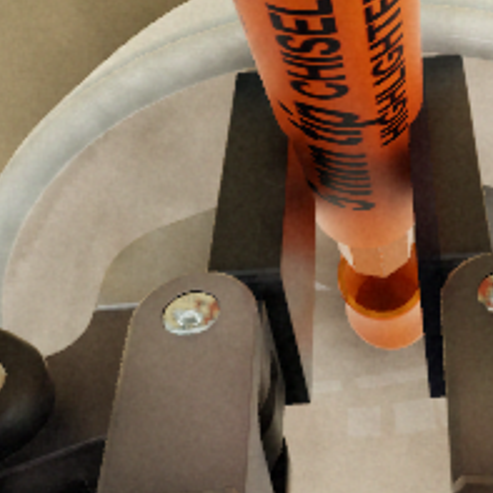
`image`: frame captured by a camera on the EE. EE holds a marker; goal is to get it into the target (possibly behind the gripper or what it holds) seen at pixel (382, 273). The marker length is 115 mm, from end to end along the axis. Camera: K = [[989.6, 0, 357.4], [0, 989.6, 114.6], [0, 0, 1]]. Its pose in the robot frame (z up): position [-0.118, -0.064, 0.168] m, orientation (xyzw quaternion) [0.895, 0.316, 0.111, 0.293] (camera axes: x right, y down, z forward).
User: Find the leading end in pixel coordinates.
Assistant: (376, 241)
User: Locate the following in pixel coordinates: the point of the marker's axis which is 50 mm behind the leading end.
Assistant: (356, 136)
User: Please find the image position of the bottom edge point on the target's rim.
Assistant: (382, 312)
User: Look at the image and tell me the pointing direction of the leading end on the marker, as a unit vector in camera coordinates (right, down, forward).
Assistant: [0.07, 0.39, 0.92]
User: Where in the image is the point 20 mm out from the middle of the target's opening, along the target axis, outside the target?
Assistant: (375, 245)
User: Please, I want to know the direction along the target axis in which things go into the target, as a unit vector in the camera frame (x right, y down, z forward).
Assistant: [0.08, 0.39, 0.92]
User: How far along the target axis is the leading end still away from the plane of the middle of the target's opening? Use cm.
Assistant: Can't tell exactly from nearly end-on: about 0.10 to 2.10 cm. A side view would help.
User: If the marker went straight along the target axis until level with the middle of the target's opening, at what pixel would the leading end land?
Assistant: (381, 264)
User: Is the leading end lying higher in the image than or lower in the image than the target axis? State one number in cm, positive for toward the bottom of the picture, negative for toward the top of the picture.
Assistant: -0.19
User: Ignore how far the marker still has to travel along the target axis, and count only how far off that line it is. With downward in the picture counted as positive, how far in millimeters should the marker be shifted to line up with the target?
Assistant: +1.9 mm
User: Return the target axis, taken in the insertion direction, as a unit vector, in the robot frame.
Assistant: [0.61, -0.61, -0.50]
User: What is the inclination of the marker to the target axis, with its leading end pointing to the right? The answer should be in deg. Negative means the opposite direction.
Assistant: 0
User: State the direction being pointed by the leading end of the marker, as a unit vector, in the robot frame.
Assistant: [0.60, -0.62, -0.50]
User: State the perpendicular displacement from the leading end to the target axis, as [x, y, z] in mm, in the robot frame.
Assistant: [0.7, -0.7, 1.6]
